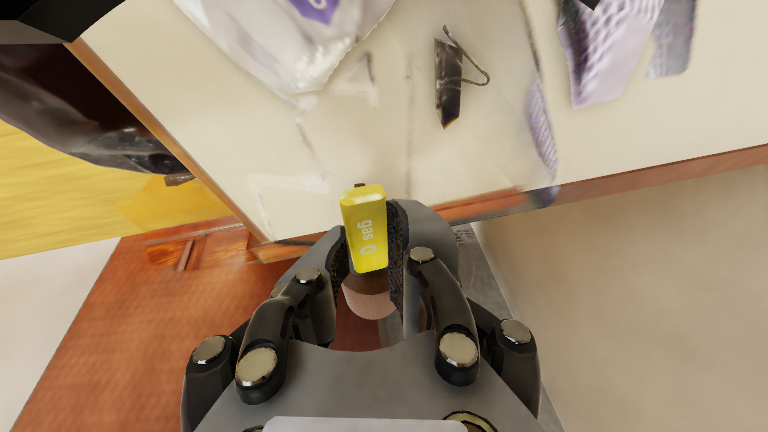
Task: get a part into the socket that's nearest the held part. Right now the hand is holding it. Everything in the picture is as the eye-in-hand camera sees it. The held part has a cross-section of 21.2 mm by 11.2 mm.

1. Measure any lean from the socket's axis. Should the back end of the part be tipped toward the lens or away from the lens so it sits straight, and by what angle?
Toward the lens, 3°
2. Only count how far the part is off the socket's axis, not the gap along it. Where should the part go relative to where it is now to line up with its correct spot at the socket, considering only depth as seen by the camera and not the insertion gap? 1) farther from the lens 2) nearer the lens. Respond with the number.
1
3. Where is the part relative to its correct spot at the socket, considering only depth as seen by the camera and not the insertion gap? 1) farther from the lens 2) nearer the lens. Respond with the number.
2
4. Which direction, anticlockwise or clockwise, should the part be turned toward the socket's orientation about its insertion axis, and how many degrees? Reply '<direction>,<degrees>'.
clockwise,4
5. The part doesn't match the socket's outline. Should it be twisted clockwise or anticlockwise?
clockwise
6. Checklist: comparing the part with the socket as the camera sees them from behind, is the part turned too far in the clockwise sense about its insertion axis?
No
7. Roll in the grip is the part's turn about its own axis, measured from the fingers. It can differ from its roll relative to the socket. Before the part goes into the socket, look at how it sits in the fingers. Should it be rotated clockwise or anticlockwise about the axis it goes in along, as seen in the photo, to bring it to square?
It should be rotated clockwise.
